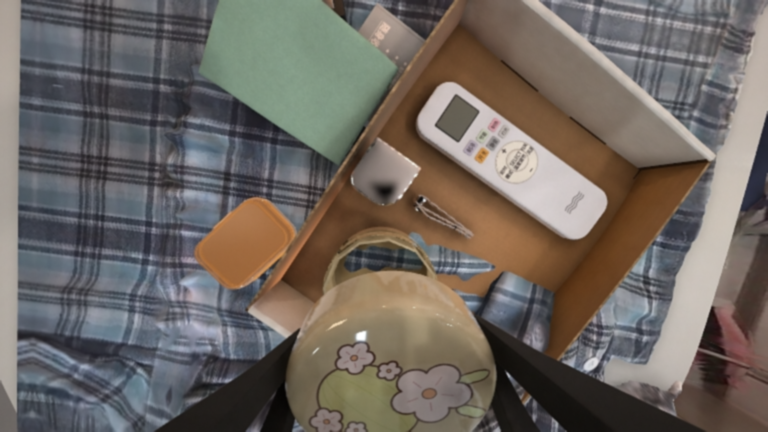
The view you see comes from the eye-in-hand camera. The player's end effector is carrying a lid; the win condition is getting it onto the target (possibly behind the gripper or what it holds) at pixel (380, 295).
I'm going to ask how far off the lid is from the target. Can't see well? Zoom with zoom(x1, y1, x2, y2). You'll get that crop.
zoom(220, 82, 570, 432)
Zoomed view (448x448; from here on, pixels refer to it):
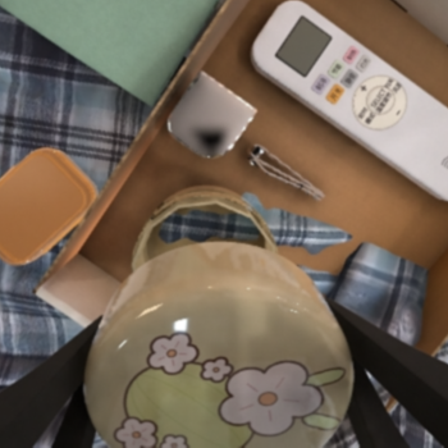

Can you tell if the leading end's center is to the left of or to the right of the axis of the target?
right

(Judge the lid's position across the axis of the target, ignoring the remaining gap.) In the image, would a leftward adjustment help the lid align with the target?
Yes

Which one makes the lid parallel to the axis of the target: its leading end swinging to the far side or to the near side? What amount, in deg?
12° to the far side

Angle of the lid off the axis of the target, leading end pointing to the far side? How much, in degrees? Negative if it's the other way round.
-12

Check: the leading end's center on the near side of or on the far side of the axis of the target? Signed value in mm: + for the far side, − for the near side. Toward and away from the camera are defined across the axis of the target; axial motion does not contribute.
5.5

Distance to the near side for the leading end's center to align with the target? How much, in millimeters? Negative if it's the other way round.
5.5
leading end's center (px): (217, 343)
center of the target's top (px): (205, 273)
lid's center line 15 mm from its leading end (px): (220, 389)
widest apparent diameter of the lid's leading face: 230 px
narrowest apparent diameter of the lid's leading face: 182 px
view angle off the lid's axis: 47°
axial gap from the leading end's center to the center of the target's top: 41.0 mm
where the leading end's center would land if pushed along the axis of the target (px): (213, 284)
